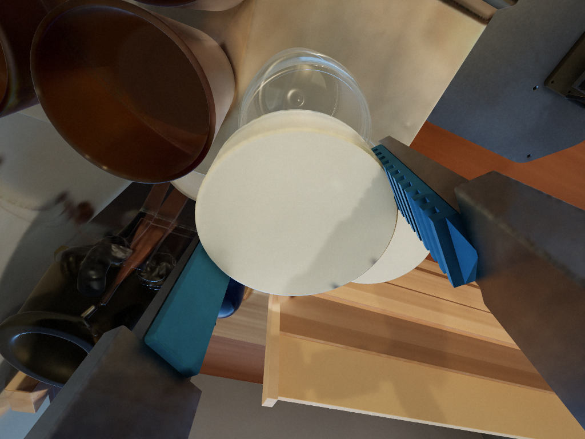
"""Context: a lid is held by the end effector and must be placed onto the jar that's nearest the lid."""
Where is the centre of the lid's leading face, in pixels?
x=294, y=196
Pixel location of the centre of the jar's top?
x=305, y=139
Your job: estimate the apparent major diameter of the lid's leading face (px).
169
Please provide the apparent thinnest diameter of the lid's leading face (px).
149
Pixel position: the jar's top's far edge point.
x=311, y=197
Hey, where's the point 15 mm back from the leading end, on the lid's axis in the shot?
x=296, y=219
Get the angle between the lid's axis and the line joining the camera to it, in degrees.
29
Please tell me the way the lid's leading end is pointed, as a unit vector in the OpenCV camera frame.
[-0.03, -0.56, 0.83]
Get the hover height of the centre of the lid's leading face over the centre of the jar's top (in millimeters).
26.1
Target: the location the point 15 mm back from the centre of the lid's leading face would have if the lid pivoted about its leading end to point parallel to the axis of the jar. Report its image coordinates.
x=296, y=219
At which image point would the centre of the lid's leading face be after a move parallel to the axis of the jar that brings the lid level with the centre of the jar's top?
x=293, y=168
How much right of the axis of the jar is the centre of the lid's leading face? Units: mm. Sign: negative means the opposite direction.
-6.8
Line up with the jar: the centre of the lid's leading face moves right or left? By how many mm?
6.8 mm right
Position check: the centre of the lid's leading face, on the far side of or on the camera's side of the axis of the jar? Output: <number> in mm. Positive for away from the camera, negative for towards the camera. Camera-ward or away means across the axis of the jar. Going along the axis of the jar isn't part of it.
12.3
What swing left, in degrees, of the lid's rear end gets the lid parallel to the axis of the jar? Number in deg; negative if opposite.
0
